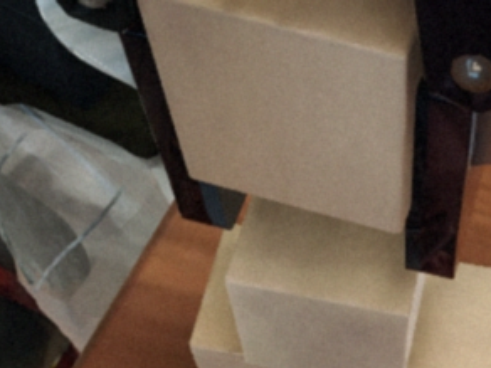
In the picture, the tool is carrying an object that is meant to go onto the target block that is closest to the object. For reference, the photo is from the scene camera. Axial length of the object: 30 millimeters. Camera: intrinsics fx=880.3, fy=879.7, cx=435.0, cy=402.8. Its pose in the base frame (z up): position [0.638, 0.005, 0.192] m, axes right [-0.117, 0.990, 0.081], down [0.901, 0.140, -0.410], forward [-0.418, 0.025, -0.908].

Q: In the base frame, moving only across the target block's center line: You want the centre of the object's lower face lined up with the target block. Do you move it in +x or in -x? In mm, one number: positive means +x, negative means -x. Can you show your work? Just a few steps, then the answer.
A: Move right ≈ 0.6 mm, along [-0.20, 0.98, 0.00]
Move away from the camera ≈ 1.5 mm, along [-0.98, -0.20, 0.00]
x: 0.6 × -0.2 + 1.5 × -0.98 = -1.6 mm
Answer: -1.6

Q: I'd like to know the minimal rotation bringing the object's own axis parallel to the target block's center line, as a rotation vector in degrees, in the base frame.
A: [-1, 1, 0]

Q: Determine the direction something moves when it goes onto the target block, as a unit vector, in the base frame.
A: [0.00, 0.00, -1.00]

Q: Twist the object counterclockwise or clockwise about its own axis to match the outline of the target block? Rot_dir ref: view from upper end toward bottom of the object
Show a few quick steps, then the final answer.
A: Across its bottom, its midline runs from (228, 101) to (431, 155)
Matched to the target block, that would run from (224, 110) to (433, 146)
So it's rolled about 6° clockwise
Answer: counterclockwise

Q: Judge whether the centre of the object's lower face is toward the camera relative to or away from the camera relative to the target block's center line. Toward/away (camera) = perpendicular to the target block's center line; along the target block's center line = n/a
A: toward

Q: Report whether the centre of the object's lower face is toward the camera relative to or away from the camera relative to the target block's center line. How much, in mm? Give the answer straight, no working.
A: 1.5 mm toward

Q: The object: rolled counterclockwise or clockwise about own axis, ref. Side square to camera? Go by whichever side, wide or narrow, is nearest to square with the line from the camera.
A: clockwise

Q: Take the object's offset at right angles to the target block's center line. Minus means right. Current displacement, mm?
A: 0.6 mm

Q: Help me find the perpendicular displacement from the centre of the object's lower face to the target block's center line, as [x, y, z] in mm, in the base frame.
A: [-1.5, 0.3, 0.0]

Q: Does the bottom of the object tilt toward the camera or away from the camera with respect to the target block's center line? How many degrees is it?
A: 1 degree toward

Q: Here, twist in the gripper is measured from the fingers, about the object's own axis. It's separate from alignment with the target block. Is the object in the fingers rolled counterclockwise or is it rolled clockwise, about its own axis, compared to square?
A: clockwise

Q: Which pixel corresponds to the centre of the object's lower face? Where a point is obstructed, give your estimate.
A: (328, 128)

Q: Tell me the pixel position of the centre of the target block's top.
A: (336, 221)

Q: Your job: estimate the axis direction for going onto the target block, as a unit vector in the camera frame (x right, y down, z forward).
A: [-0.08, 0.41, 0.91]

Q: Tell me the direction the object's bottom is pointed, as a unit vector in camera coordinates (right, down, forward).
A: [-0.06, 0.43, 0.90]

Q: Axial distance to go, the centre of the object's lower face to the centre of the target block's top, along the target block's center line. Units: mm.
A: 23.4 mm

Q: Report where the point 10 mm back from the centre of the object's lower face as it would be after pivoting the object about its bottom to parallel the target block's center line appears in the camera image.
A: (326, 73)

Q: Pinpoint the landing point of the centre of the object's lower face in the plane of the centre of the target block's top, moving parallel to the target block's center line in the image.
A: (333, 229)

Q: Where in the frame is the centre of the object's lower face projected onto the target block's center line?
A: (333, 119)
